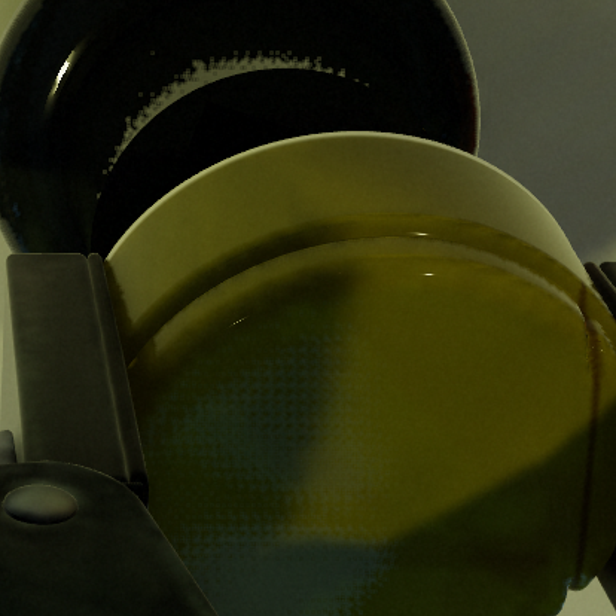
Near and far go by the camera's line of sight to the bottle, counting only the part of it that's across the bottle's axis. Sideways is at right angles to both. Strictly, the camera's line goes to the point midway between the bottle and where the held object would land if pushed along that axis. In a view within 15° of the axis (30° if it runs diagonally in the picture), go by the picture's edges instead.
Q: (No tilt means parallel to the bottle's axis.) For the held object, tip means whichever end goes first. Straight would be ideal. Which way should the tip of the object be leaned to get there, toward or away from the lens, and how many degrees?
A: Away from the lens, 10°

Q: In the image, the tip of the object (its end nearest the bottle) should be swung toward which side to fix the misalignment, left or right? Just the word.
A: left

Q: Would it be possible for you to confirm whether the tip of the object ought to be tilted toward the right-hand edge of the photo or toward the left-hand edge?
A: It ought to be tilted toward the left-hand edge.
